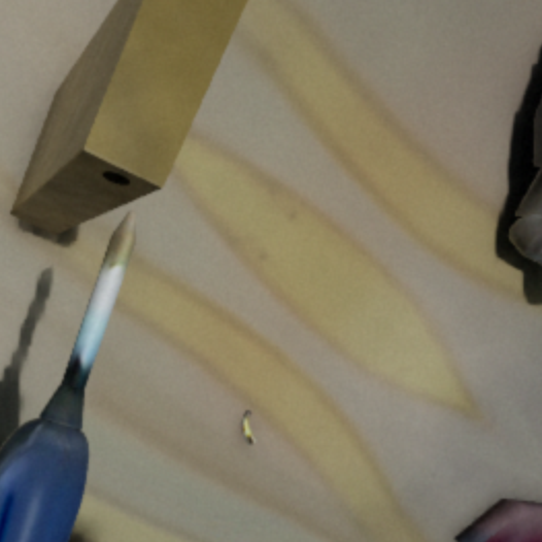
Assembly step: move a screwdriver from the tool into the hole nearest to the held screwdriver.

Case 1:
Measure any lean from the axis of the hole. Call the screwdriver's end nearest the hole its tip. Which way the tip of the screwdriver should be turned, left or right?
It should be turned to the right.
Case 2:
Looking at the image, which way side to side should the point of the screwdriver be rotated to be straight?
Right
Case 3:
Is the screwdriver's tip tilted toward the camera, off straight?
No.
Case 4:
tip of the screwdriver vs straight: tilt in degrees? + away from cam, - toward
+8°
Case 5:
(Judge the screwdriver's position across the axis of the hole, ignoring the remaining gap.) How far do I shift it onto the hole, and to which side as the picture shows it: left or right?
6 mm to the left
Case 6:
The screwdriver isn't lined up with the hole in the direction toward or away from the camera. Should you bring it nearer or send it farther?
Farther
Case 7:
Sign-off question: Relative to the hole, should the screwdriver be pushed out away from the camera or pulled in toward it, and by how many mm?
Out away from the camera, 8 mm
